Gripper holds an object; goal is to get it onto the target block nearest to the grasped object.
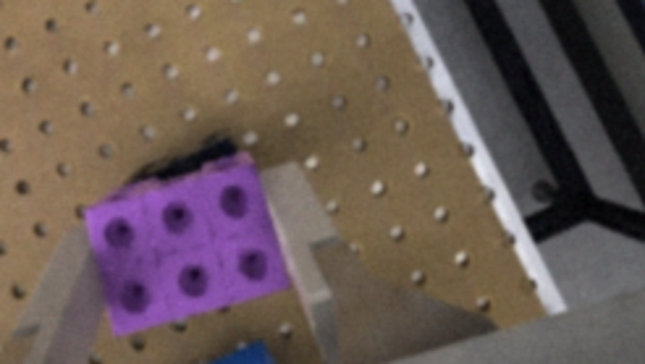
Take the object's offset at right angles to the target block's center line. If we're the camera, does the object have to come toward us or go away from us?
toward us
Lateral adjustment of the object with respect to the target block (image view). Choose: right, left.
Left
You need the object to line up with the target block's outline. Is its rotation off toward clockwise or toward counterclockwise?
It's off toward clockwise.
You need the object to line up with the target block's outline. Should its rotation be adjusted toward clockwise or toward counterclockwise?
It should be adjusted toward counterclockwise.
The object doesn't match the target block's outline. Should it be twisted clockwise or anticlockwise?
anticlockwise
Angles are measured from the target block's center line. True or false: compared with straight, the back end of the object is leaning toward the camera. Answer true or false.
true
